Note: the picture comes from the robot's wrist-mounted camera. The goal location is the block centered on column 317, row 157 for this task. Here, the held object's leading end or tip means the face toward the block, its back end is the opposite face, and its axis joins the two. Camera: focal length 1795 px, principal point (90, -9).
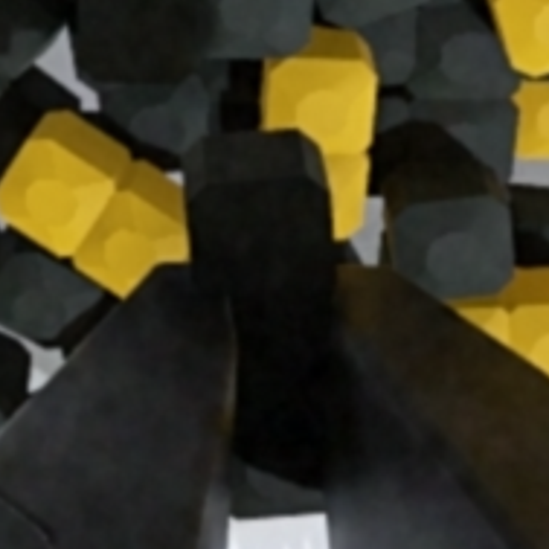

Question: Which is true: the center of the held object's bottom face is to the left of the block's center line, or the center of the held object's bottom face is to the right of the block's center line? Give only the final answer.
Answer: Left
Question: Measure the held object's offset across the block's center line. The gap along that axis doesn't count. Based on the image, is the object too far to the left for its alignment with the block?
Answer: Yes
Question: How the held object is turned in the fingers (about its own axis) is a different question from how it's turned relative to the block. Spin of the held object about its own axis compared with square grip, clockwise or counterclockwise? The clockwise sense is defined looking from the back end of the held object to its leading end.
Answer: Counterclockwise
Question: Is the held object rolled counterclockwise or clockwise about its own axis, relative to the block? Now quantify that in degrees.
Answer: 8 deg counterclockwise
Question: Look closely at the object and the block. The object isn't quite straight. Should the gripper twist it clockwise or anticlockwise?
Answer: clockwise
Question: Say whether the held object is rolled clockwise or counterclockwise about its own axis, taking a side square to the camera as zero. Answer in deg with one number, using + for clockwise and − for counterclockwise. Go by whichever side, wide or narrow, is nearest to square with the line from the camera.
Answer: 3
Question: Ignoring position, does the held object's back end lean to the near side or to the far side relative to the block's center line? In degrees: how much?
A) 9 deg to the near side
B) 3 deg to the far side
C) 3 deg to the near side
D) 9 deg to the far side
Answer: C
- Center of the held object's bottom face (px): (263, 298)
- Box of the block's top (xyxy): [261, 64, 377, 246]
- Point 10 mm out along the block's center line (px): (331, 230)
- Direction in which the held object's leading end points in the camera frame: [0.02, -0.35, 0.94]
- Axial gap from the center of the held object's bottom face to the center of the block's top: 16.9 mm
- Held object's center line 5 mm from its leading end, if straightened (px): (268, 345)
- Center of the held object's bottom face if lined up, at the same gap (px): (342, 288)
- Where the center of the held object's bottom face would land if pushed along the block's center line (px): (248, 166)
